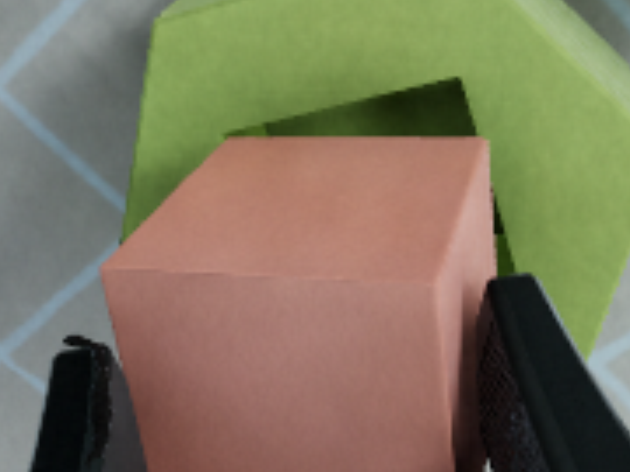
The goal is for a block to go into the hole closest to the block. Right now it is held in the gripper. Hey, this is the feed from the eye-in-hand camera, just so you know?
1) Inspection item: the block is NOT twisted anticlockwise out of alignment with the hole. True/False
True
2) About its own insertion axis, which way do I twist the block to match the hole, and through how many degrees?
Counterclockwise, through 11 degrees.
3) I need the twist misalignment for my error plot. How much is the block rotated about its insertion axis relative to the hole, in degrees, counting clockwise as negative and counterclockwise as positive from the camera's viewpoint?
-11°
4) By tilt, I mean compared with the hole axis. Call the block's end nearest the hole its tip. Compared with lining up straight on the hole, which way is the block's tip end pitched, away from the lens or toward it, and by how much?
Toward the lens, 2°
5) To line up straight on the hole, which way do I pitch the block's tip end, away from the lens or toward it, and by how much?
Away from the lens, 2°
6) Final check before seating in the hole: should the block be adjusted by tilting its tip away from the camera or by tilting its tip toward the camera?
It should be adjusted by tilting its tip 2° away from the camera.
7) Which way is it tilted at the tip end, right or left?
right
